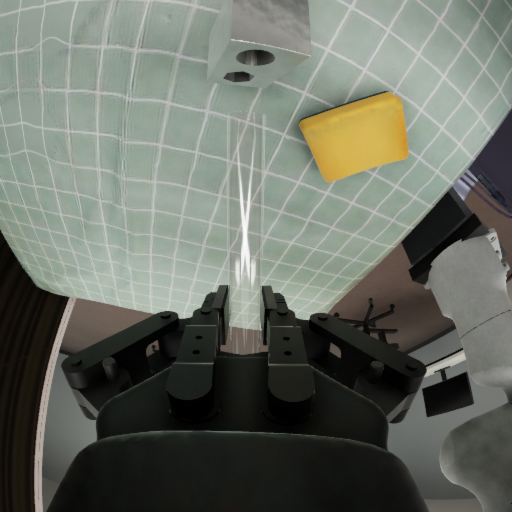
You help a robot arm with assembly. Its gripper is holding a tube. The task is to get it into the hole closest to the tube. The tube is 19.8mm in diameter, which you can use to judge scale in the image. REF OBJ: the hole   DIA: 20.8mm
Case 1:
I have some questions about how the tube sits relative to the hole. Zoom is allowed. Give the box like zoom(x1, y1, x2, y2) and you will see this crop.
zoom(130, 0, 420, 290)
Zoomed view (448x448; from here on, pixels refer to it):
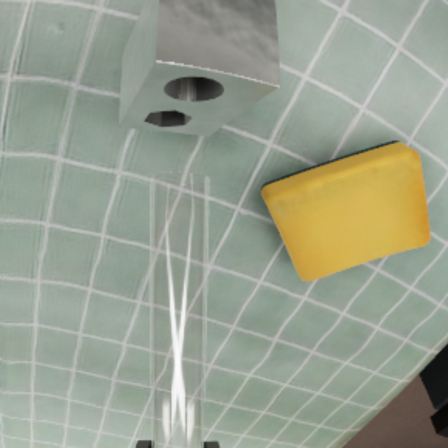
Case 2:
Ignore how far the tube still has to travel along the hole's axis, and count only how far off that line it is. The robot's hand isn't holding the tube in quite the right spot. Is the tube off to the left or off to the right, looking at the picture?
It's off to the left.
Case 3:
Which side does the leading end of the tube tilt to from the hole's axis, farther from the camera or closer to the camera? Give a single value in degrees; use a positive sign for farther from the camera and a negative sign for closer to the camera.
-1
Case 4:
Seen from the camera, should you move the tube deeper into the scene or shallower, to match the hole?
Shallower
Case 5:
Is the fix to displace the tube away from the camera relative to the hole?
No
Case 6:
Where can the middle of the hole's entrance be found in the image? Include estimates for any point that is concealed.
(193, 89)
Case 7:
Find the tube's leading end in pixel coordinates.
(180, 177)
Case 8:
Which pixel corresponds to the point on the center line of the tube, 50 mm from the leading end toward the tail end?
(178, 319)
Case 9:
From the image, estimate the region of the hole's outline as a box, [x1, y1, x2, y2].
[163, 76, 224, 101]
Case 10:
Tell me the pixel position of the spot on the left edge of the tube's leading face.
(150, 177)
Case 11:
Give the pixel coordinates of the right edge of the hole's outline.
(224, 90)
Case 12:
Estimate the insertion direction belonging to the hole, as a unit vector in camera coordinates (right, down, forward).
[0.01, -0.95, -0.31]
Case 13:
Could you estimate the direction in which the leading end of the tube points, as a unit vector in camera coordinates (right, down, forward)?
[0.02, -0.94, -0.33]
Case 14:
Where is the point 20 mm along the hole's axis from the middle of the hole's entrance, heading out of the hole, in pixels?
(193, 139)
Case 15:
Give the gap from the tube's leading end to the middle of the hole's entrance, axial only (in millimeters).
33.9 mm
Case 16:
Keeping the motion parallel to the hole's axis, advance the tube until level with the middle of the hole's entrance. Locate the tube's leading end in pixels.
(181, 92)
